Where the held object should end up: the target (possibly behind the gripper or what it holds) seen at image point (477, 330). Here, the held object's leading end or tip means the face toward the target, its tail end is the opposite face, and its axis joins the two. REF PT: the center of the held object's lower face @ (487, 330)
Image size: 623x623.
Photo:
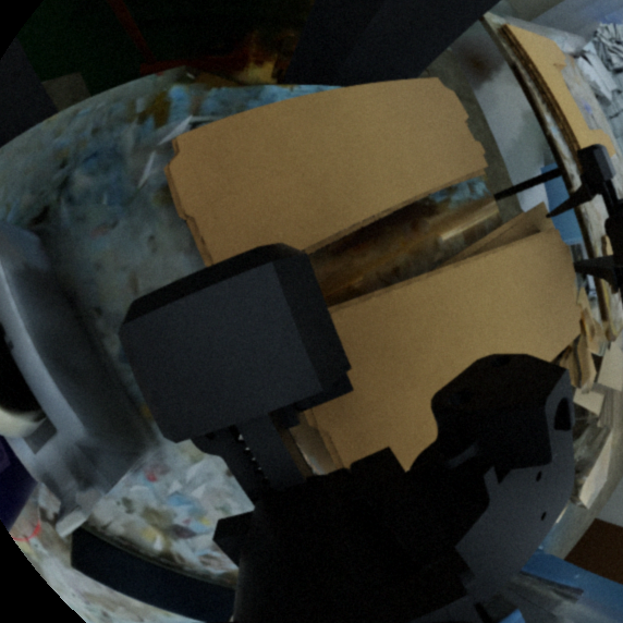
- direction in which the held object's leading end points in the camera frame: [-0.43, 0.08, 0.90]
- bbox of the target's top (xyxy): [286, 212, 564, 496]
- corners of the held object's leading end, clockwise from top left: (270, 328), (557, 226), (580, 327), (343, 494)
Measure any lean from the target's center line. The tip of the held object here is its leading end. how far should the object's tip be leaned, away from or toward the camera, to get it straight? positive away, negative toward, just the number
-1.8°
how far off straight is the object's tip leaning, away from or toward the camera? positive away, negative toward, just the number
+1.8°
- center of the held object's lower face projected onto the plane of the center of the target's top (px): (469, 330)
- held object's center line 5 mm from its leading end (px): (491, 330)
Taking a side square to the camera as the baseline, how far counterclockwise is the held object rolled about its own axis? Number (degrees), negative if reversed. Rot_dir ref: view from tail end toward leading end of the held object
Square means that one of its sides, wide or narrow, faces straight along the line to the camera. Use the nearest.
23.5
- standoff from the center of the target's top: 20.7 mm
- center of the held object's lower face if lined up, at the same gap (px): (495, 330)
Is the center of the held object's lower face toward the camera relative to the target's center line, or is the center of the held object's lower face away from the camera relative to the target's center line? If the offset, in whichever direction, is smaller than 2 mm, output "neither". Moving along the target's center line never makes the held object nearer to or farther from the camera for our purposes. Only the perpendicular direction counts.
toward
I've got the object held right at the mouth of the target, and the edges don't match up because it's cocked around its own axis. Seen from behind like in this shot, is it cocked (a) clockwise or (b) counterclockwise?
a
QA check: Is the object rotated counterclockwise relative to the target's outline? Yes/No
No
